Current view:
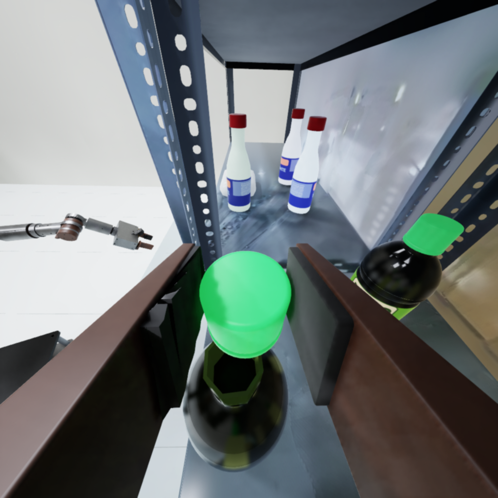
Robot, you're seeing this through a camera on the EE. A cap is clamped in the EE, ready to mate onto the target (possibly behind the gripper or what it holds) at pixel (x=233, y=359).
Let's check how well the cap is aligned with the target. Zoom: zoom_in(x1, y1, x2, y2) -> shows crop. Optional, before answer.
zoom_in(160, 270, 340, 450)
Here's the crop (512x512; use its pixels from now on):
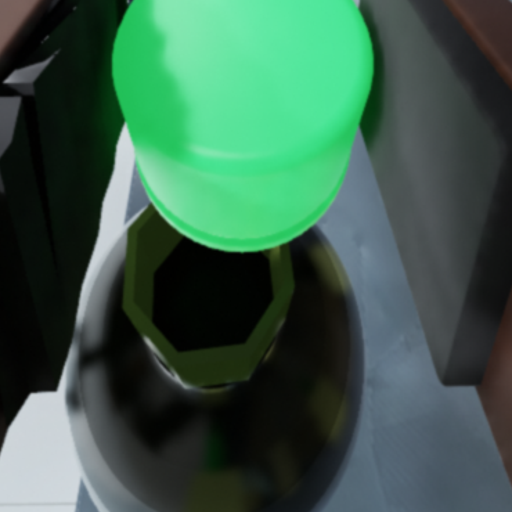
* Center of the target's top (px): (208,255)
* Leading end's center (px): (243,132)
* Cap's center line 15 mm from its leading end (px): (243,80)
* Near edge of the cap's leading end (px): (250,252)
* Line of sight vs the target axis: 16°
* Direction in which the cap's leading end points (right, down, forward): [-0.02, 0.70, 0.72]
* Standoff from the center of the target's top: 11.4 mm
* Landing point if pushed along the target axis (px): (242,166)
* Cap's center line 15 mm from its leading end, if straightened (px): (244,74)
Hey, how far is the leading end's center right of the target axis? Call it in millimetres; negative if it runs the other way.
5.5
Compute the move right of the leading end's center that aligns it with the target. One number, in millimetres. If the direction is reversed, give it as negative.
-5.5
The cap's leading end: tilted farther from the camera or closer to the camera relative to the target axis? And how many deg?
3° farther
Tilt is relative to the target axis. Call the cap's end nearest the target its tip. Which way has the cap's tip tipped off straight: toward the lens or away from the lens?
Away from the lens, by 3°.
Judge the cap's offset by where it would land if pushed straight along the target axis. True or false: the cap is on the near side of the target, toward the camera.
False
